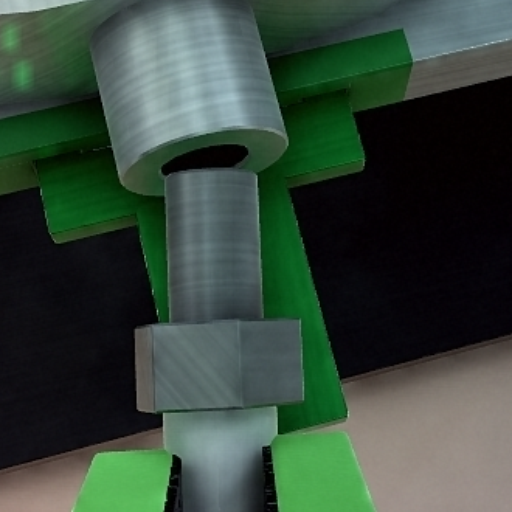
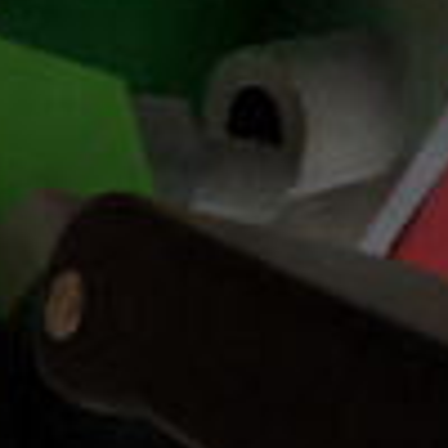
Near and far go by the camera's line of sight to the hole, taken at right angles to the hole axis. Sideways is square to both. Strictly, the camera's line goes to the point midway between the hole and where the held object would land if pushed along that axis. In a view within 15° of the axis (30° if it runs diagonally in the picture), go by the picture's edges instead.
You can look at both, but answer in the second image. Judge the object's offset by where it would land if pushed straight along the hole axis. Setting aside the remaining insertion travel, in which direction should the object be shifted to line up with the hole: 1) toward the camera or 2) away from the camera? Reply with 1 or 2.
2
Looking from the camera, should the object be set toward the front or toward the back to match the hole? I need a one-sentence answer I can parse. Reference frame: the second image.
It should be set toward the back.
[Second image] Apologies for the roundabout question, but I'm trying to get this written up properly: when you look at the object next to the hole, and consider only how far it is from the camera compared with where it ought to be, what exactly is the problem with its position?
It's too close to the camera
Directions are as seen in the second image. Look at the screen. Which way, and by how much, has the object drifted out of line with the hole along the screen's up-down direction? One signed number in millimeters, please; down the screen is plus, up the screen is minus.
+7.3 mm
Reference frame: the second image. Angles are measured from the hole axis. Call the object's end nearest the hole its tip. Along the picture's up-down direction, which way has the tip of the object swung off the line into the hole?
Downward
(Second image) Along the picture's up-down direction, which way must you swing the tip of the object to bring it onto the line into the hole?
Upward
